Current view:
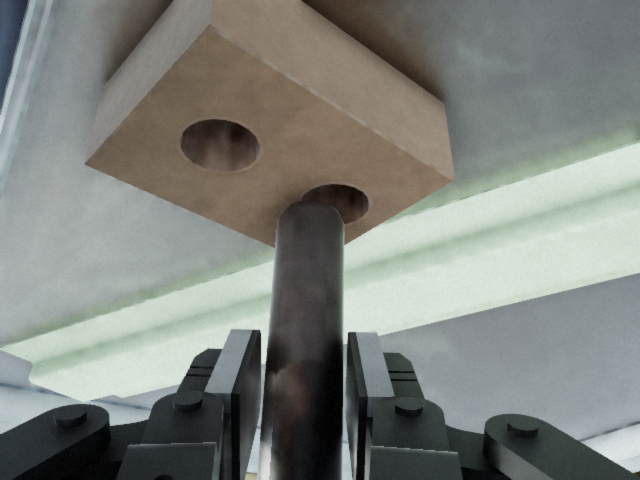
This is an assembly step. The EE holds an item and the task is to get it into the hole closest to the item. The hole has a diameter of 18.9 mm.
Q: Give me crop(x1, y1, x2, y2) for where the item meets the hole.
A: crop(120, 110, 490, 480)
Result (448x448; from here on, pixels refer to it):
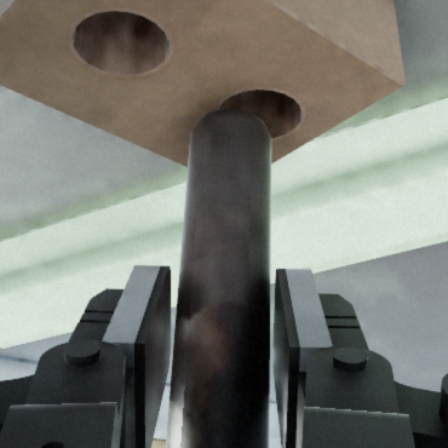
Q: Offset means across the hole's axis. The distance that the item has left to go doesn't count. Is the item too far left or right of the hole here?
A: left
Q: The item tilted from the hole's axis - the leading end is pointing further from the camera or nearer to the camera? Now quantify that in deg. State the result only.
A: nearer, 5°
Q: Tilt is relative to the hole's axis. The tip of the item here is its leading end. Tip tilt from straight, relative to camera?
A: 5° toward the camera.
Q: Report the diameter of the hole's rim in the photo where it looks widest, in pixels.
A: 84 px
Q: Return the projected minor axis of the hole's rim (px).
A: 49 px
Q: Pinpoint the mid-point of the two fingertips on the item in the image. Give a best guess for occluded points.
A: x=222, y=328
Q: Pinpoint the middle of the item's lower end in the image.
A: x=231, y=126
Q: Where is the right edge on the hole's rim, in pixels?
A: x=302, y=115
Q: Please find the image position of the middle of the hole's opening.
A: x=259, y=115
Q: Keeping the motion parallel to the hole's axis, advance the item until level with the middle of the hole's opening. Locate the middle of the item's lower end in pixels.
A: x=231, y=114
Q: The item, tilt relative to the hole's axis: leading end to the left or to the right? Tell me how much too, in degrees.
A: right, 2°
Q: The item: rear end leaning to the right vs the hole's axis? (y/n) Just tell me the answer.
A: no
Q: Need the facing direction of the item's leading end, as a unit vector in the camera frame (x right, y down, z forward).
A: [0.03, -0.88, 0.47]
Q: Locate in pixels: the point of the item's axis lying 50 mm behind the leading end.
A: x=221, y=352
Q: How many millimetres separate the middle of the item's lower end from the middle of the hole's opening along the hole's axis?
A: 3 mm
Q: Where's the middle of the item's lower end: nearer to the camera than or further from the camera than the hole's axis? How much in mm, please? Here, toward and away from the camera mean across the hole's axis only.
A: nearer, 1 mm
